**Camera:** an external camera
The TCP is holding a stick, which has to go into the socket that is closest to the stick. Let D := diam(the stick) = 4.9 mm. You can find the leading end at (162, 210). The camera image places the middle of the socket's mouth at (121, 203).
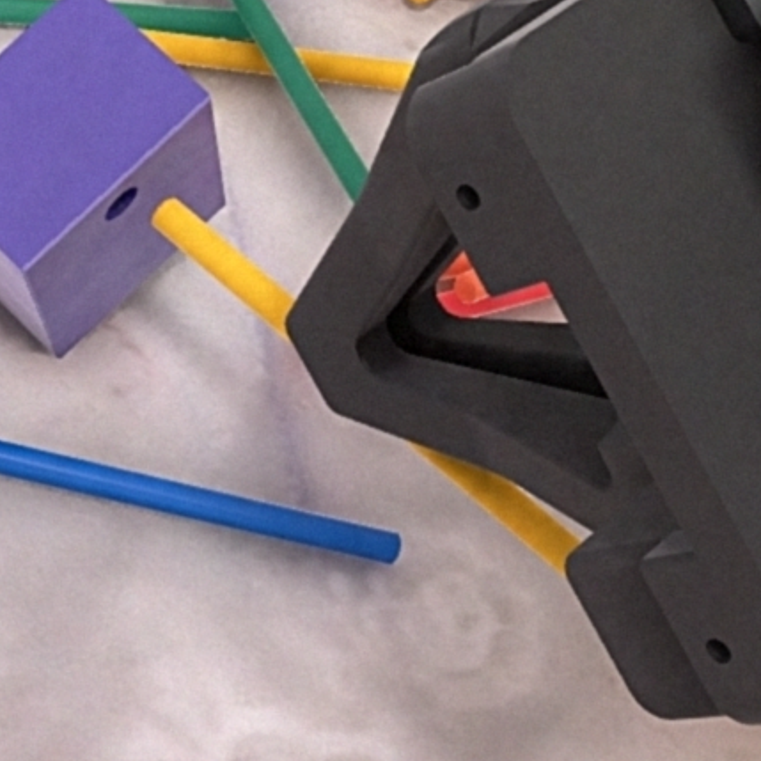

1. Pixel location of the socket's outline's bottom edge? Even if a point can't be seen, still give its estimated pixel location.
(105, 220)

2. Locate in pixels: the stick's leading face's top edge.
(174, 196)

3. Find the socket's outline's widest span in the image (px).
45 px

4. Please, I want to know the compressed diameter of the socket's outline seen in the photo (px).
14 px

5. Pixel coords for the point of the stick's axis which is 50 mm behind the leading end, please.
(443, 449)

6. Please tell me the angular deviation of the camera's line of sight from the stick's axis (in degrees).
70°

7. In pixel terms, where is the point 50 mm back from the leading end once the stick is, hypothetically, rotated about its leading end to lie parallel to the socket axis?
(432, 466)

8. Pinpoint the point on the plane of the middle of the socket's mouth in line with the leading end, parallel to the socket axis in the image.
(139, 188)

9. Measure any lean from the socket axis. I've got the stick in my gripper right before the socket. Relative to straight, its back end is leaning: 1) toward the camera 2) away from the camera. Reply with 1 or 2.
1

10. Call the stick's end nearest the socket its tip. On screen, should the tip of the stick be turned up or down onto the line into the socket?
up

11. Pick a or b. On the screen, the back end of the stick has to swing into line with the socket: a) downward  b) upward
a

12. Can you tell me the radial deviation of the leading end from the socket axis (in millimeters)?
3.3 mm
